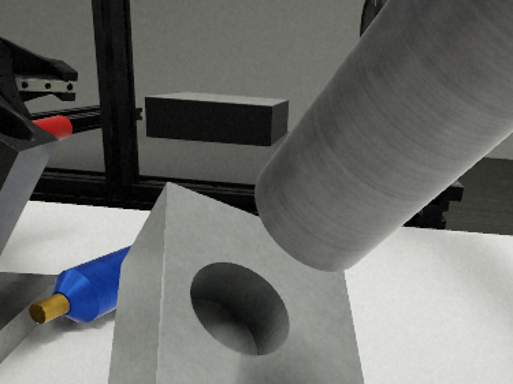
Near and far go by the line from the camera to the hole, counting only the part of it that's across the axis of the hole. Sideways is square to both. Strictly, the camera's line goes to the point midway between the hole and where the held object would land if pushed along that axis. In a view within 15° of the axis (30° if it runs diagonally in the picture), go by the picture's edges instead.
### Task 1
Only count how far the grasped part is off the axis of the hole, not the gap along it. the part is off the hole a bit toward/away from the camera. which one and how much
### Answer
toward, 2 mm
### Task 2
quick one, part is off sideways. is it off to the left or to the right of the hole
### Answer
to the left
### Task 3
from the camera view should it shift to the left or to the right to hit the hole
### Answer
to the right
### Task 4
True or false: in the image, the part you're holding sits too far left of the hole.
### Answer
True
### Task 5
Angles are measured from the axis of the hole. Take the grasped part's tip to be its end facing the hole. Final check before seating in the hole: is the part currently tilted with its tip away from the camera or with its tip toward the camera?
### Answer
It is tilted with its tip 9° away from the camera.
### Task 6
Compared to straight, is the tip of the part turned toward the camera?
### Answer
No
